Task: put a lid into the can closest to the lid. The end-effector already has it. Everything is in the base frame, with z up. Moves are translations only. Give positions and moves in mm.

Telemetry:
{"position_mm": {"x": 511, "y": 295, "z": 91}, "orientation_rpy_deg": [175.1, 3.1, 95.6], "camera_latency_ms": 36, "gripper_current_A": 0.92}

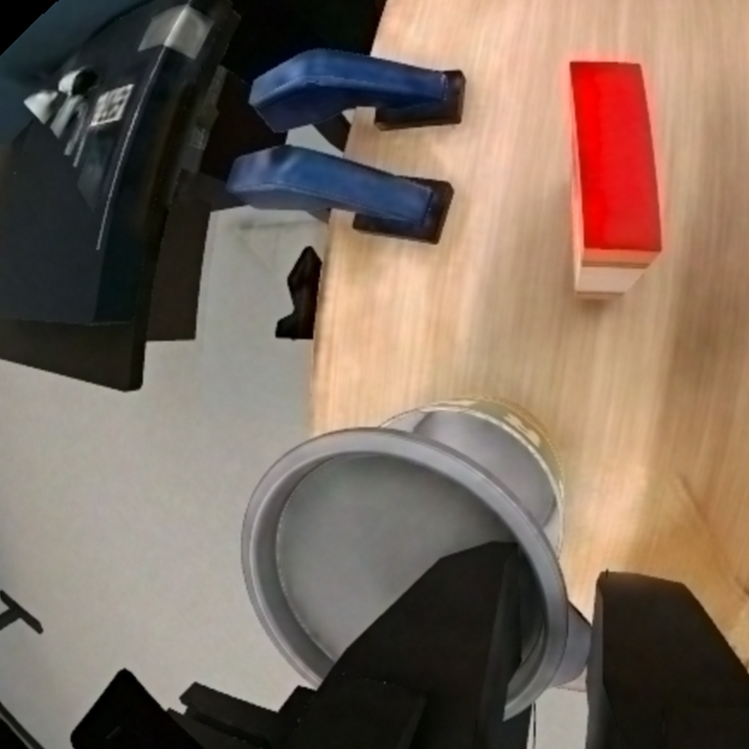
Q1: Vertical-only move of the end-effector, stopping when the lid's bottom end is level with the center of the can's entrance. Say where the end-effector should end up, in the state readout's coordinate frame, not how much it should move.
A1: {"x": 511, "y": 295, "z": 54}
